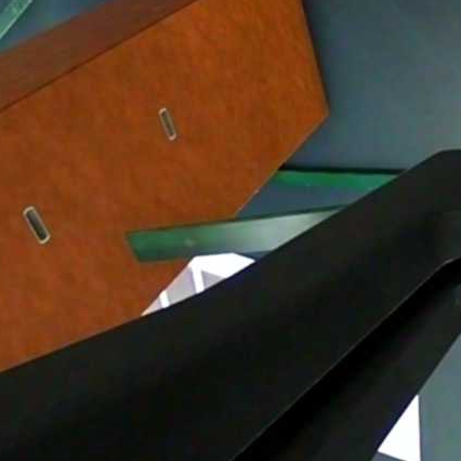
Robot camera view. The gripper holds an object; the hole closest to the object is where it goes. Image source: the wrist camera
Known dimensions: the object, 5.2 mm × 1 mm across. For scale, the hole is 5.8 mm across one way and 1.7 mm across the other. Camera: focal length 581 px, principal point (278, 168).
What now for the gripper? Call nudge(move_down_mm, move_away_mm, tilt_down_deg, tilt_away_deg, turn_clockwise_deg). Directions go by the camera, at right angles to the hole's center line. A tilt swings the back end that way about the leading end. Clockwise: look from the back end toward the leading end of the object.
nudge(-0.7, 0.0, 13, -7, 0)
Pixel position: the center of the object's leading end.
(133, 247)
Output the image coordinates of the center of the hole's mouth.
(36, 225)
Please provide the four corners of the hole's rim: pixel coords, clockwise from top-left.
(24, 213), (32, 207), (48, 236), (41, 242)
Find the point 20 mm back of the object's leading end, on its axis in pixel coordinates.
(262, 233)
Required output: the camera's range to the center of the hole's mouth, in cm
10.1 cm
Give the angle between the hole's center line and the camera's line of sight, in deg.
34 degrees
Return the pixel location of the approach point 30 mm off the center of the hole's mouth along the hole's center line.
(172, 249)
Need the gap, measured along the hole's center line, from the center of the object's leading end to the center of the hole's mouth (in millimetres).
22.6 mm
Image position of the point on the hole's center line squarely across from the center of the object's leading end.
(134, 242)
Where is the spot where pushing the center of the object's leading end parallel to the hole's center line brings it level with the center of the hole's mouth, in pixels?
(35, 229)
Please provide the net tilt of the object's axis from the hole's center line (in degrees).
15 degrees
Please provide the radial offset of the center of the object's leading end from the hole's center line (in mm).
0.7 mm
